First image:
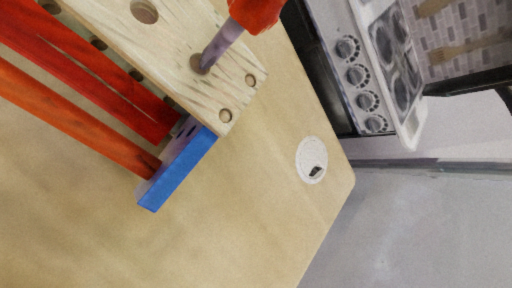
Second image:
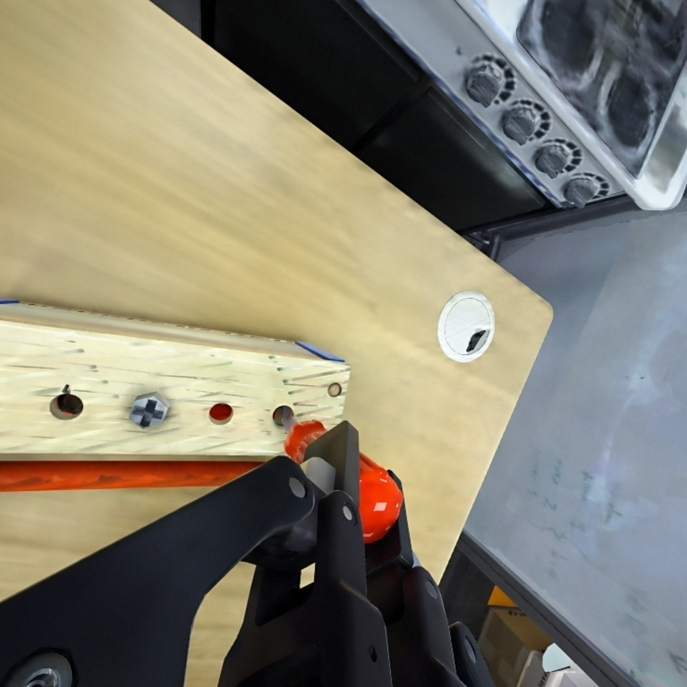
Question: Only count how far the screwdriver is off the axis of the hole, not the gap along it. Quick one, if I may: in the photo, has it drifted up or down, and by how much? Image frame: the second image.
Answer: Down, 2 mm

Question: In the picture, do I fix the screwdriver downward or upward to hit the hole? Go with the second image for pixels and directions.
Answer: Fix it upward in the picture.

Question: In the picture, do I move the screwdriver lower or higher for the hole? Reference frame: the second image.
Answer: Move it higher in the picture.

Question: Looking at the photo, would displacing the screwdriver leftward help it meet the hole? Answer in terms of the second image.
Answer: Yes

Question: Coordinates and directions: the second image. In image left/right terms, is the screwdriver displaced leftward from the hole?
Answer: No

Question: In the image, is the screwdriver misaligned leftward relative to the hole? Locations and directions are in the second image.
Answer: No

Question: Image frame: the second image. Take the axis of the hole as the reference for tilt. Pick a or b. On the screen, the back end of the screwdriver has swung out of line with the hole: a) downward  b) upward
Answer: b

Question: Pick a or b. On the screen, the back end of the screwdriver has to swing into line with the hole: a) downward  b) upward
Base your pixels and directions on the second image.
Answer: a

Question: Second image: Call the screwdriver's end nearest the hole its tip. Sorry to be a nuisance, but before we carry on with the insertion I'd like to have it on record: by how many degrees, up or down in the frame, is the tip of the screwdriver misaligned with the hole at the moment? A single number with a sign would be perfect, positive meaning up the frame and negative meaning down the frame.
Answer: -8°
